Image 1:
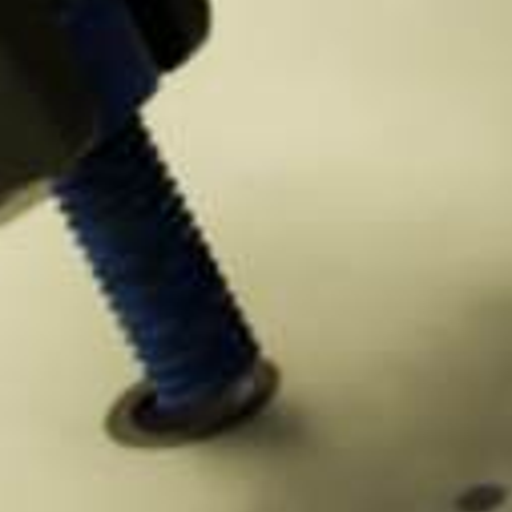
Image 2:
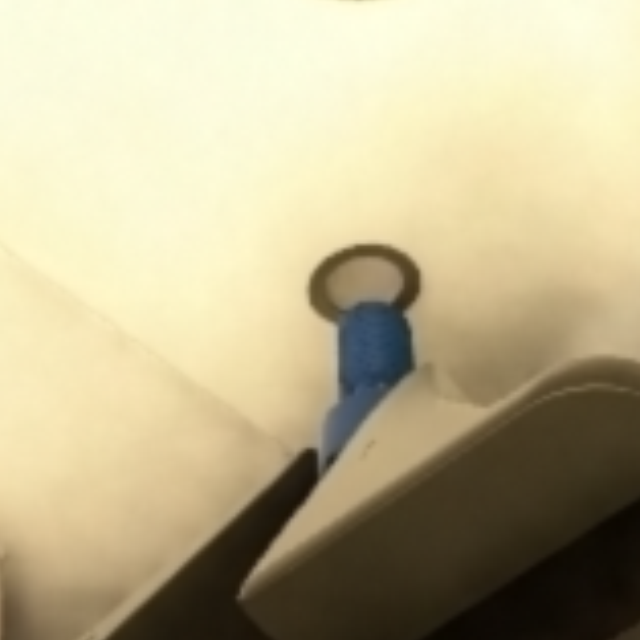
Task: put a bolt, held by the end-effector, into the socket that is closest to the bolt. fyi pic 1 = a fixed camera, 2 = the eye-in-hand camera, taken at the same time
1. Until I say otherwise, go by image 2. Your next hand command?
Swing the bolt's tail end 3.6° to the right and 13.1° further from the camera, pivoting on its leading end. Shift the bolt 4.1 mm nearer to the camera. Then guide it straight in.
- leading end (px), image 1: (211, 380)
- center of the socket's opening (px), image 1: (192, 400)
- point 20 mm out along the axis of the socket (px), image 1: (107, 150)
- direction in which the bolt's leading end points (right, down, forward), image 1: [0.43, 0.86, 0.27]
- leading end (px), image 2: (374, 330)
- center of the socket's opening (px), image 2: (364, 287)
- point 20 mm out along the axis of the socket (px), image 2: (389, 420)
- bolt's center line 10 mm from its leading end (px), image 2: (377, 381)
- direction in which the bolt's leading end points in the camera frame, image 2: [0.01, -0.45, 0.89]
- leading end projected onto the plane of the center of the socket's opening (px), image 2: (370, 313)
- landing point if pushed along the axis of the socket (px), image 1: (223, 415)

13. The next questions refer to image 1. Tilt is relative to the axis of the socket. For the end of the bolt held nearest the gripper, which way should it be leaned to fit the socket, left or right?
right

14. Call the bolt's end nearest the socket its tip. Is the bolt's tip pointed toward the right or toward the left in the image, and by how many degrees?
Toward the right, 8.3°
